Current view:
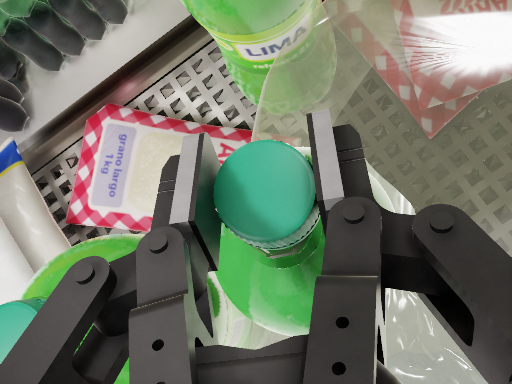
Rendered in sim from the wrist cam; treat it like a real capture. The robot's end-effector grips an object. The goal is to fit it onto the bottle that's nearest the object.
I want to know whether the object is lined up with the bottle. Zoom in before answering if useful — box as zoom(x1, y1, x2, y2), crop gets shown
zoom(210, 130, 380, 300)
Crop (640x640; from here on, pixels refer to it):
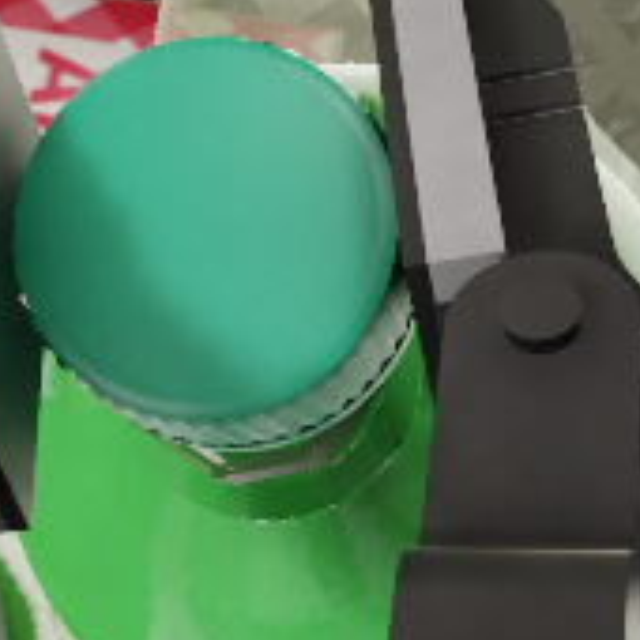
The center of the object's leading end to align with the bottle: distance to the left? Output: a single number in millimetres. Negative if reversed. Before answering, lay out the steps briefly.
Leading end at [238, 262], bottle at [239, 347]
Gap along the axis ≈ 31.0 mm
Pushed straight on, it lands at [293, 310]
Its miss has a component of 55.1 px to the right
Scale that way ≈ 10.08 px/mm
Offset = 55.1 / 10.08 = 5.5 mm
=> 5.5
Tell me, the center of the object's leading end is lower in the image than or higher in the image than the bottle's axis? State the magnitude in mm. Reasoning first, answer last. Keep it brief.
Leading end at [238, 262], bottle at [239, 347]
Gap along the axis ≈ 31.0 mm
Pushed straight on, it lands at [293, 310]
Its miss has a component of 35.3 px toward the top of the picture
Scale that way ≈ 10.14 px/mm
Offset = 35.3 / 10.14 = 3.5 mm
=> 3.5 mm higher
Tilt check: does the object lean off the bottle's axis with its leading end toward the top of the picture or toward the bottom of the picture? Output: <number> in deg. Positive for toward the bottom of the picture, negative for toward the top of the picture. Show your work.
Leading end at [238, 262]
10 mm back along its center line: [216, 239]
If it were straight, that would be at [215, 243]
The difference has a component of 4.2 px toward the top of the picture
At about 12.58 px/mm, that's 4.2 / 12.58 = 0.3 mm
Its tail end leans asin(0.3 / 10) = 2° that way, so its leading end points toward the bottom of the picture
=> 2
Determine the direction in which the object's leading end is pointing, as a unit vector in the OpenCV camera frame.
[0.20, 0.20, 0.96]
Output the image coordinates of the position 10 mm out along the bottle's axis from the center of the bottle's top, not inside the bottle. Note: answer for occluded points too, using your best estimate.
[220, 335]
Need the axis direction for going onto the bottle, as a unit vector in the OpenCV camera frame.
[0.21, 0.16, 0.96]
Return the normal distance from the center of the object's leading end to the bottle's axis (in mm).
6.5
